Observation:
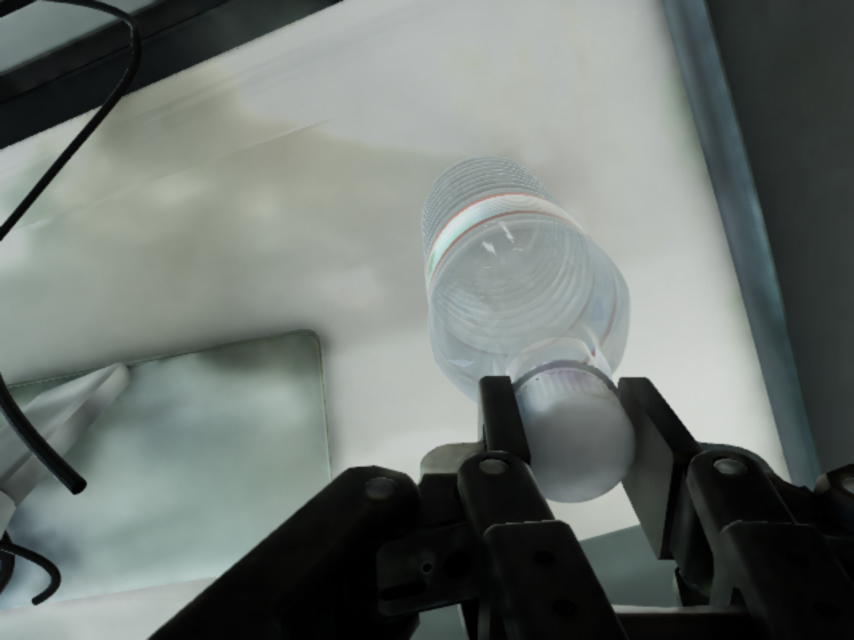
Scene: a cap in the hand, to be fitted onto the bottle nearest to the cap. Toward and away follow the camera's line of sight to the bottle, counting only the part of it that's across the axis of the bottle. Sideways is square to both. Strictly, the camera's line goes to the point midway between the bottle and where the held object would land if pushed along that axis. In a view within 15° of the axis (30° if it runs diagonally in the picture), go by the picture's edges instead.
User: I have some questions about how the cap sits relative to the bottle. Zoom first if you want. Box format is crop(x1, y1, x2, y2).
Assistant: crop(440, 280, 680, 520)
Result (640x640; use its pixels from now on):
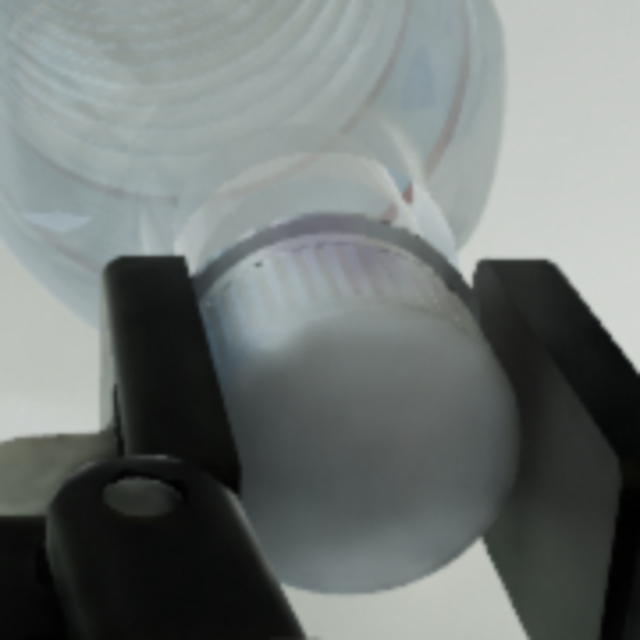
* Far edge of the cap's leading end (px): (376, 494)

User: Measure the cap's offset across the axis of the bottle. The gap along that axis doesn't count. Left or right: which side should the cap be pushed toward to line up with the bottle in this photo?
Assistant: right

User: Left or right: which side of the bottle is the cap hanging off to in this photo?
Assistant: left
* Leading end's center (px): (320, 361)
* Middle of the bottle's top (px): (312, 289)

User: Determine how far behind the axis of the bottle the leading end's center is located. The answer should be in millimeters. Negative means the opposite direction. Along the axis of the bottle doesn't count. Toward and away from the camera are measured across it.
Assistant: -2

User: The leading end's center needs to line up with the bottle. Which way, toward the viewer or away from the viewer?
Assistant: Away
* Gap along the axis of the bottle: 16 mm
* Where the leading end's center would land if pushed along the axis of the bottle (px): (287, 281)

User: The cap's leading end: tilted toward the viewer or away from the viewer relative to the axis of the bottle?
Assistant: Away

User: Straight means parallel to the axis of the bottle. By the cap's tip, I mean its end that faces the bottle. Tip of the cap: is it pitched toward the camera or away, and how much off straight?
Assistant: Away, 2°
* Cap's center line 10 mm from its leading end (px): (342, 417)
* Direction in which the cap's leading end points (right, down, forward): [-0.01, -0.32, 0.95]
